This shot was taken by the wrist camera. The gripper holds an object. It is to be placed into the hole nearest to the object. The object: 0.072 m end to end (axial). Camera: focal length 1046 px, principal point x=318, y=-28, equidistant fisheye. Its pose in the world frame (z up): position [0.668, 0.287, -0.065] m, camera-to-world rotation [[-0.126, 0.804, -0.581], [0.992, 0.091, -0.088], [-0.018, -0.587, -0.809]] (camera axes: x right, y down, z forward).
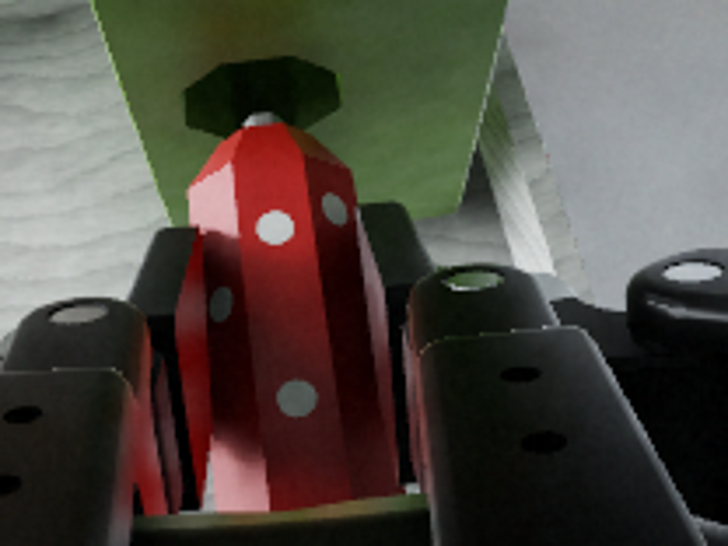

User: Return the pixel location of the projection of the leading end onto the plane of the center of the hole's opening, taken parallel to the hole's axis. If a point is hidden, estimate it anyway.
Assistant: x=261, y=112

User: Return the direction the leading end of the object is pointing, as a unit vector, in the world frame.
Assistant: [-0.97, -0.25, -0.05]

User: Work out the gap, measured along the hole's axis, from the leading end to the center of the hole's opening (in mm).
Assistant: 1

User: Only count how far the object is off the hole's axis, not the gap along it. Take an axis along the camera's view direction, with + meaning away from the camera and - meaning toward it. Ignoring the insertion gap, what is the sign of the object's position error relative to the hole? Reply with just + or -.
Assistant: +

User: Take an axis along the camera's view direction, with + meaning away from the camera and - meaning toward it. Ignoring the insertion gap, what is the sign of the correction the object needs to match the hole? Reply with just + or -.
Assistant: -

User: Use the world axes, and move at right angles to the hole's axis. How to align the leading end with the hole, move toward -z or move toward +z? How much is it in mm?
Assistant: 3 mm +z

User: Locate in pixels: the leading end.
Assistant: x=262, y=121

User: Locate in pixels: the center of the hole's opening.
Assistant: x=261, y=101

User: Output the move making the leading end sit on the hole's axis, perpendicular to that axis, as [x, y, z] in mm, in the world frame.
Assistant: [-0.1, 0.2, 3.3]

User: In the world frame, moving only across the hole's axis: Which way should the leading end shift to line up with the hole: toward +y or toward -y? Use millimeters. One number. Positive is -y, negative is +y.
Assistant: 0

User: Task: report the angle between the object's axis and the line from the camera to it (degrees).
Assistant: 59

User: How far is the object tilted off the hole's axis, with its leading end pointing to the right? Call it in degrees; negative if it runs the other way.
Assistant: 0
